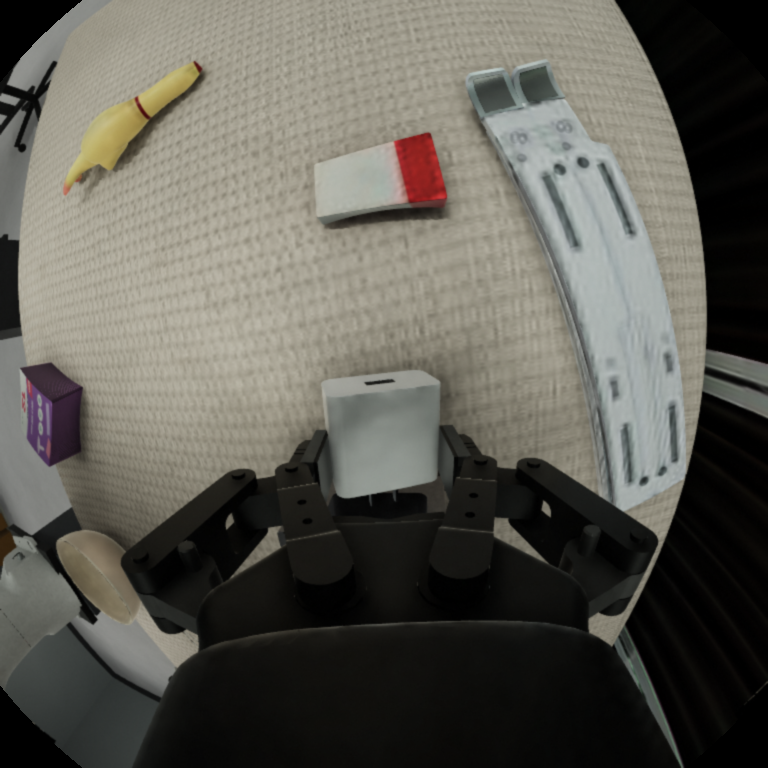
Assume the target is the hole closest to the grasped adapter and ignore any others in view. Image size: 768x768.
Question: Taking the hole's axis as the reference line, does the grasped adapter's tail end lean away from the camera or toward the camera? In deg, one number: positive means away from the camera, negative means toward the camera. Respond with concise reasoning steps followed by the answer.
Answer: If it were straight, the grasped adapter would be seen about 56° from end-on
It's seen about 53° from end-on
Its tail end leans 56 - 53 = 3° toward the camera, so its leading end points away from the camera
Final answer: -3

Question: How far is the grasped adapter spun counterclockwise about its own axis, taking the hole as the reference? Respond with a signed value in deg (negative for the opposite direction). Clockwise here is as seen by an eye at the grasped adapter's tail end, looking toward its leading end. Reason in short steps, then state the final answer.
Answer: Across its leading end, its midline runs from [370, 505] to [397, 500]
Matched to the hole, that would run from [370, 502] to [397, 503]
So it's rolled about 22° counterclockwise
Final answer: +22

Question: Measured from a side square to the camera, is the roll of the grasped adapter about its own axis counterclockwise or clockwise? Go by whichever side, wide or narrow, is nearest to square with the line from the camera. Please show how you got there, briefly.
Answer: Across its leading end, its midline runs from [370, 505] to [397, 500]
Square to the camera, that would run from [370, 503] to [397, 502]
So it's rolled about 15° counterclockwise
Final answer: Counterclockwise

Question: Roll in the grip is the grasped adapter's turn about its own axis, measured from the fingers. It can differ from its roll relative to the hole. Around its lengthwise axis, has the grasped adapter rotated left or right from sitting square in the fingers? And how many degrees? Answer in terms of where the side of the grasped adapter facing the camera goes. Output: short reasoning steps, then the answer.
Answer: Across its leading end, its midline runs from [370, 505] to [397, 500]
Square in the fingers, that would run from [370, 503] to [397, 502]
So it's rolled about 15° right
Final answer: Right, 15°
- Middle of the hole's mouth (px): [377, 506]
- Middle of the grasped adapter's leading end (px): [383, 502]
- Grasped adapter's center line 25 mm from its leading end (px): [382, 461]
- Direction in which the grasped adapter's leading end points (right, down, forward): [0.03, 0.96, 0.29]

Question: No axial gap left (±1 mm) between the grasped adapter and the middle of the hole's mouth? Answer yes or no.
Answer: Yes
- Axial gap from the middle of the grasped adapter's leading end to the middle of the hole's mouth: 0.6 mm
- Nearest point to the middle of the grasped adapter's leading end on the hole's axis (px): [376, 505]
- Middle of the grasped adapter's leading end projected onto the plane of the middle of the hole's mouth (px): [384, 503]
